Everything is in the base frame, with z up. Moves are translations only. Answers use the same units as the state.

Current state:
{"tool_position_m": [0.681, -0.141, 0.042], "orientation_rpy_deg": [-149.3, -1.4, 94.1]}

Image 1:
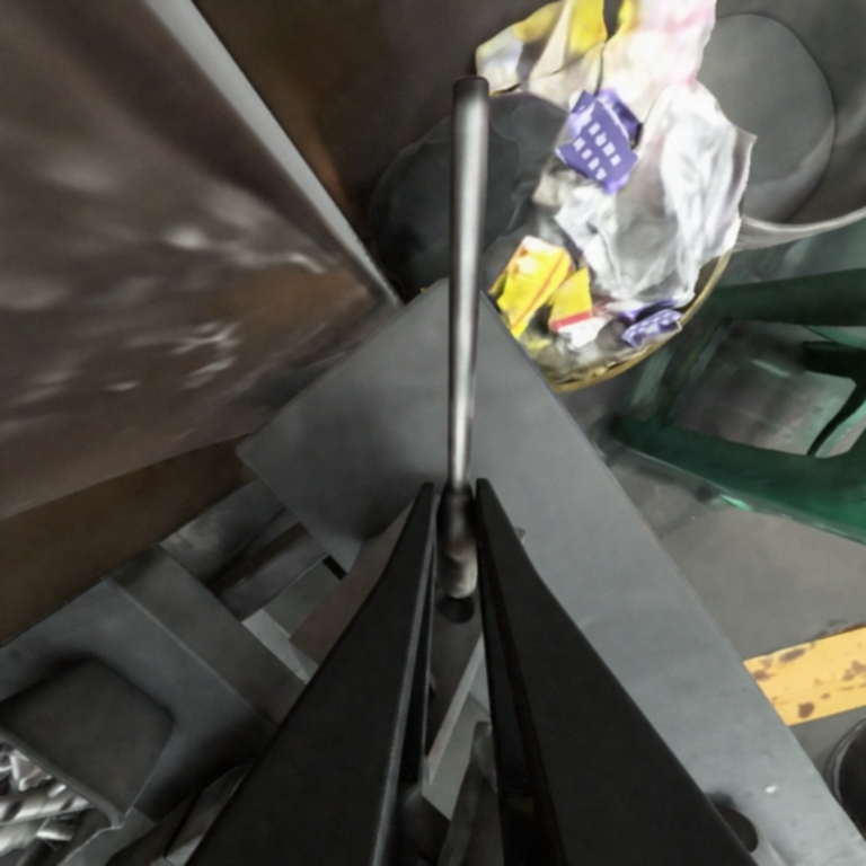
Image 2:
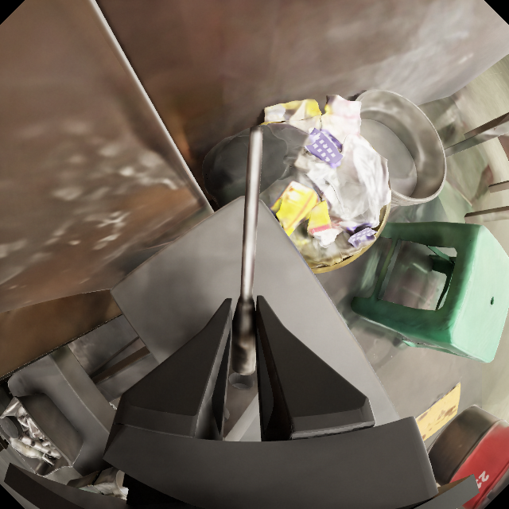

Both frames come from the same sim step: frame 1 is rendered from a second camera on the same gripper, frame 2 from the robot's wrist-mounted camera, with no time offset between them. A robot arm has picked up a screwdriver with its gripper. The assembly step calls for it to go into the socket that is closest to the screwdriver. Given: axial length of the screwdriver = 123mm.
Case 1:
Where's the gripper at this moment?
[0.681, -0.141, 0.042]
